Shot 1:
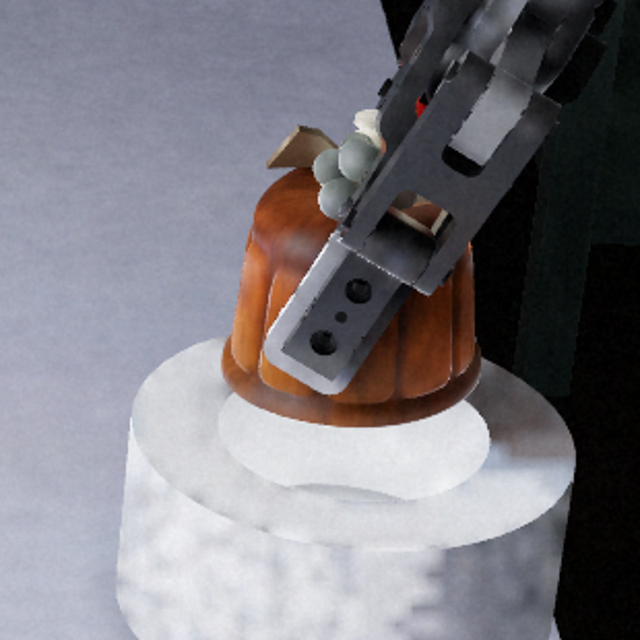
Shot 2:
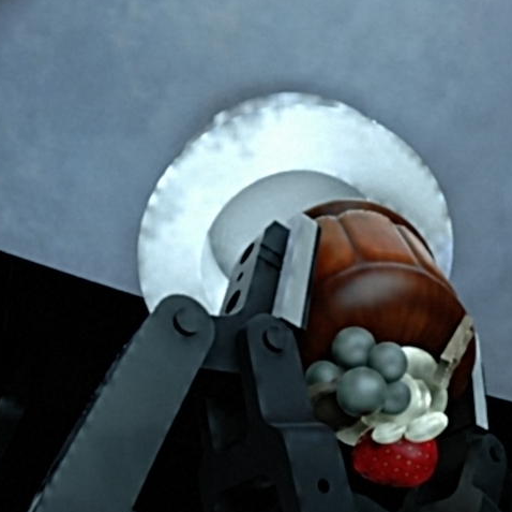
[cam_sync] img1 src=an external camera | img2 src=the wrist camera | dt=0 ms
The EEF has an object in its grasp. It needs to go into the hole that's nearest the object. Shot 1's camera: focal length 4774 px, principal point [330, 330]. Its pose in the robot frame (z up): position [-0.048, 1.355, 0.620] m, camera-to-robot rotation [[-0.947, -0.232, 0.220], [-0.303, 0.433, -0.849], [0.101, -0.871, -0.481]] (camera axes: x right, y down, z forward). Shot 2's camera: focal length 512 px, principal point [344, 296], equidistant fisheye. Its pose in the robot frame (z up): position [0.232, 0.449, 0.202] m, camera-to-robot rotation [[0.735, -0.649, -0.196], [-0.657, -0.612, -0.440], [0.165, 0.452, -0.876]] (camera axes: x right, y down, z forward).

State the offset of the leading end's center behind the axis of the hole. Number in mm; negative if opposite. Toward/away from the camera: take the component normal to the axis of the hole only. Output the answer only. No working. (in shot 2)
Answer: 10
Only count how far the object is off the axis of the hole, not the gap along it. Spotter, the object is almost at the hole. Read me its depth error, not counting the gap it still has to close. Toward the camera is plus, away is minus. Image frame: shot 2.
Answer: -10 mm
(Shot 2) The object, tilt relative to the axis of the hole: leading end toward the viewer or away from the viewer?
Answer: Away
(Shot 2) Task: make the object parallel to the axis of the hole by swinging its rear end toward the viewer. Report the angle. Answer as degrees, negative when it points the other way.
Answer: -2
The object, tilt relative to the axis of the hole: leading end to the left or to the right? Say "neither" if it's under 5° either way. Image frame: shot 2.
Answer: neither
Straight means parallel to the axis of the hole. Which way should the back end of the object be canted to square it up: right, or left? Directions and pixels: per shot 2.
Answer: It should be canted left.
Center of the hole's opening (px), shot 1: [354, 431]
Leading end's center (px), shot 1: [351, 370]
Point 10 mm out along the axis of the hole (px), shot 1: [358, 395]
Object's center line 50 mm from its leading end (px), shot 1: [359, 184]
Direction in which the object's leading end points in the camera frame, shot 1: [-0.04, 0.89, 0.46]
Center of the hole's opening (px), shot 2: [299, 269]
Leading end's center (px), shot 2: [344, 294]
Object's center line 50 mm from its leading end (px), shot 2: [390, 379]
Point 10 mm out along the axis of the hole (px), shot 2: [301, 282]
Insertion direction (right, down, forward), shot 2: [-0.17, -0.45, 0.88]
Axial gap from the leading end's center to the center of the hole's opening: 8 mm
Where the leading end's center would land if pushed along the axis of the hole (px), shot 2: [341, 284]
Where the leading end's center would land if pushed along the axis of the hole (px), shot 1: [348, 398]
